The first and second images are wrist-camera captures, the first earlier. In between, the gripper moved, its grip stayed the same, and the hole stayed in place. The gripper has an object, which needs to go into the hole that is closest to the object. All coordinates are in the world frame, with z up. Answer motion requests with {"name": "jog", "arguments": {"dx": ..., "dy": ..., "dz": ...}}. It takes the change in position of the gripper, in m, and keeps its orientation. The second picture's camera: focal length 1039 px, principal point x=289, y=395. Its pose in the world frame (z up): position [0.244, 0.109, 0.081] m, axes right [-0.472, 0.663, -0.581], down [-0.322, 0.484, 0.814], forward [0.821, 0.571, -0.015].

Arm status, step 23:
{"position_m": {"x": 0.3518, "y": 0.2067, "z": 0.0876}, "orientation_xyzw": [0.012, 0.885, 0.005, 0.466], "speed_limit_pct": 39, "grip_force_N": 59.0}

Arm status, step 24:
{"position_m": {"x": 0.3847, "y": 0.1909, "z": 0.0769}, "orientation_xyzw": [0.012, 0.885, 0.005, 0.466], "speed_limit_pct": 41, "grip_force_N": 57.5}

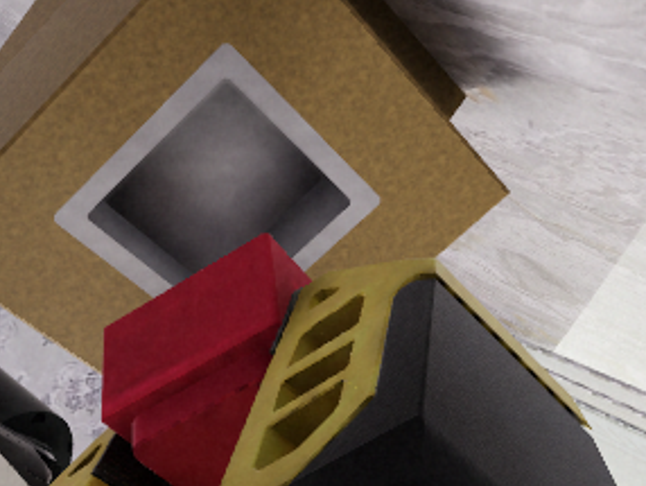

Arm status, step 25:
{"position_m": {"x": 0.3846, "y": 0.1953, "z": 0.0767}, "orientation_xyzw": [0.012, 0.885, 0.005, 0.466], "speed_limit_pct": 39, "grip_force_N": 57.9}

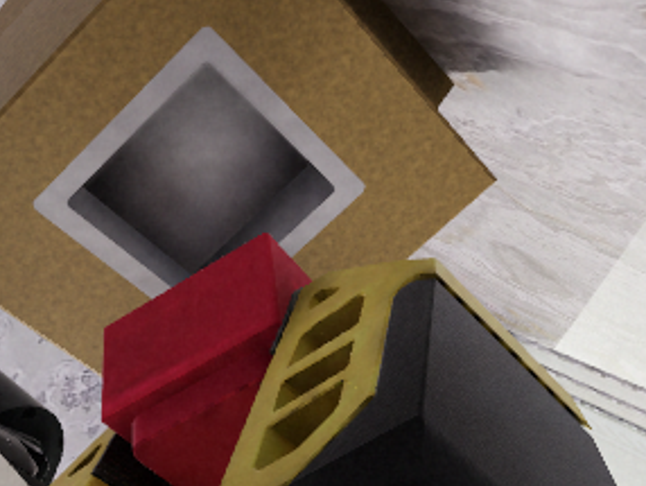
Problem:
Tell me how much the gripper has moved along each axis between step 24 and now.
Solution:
{"x": -0.0001, "y": 0.0044, "z": -0.0002}
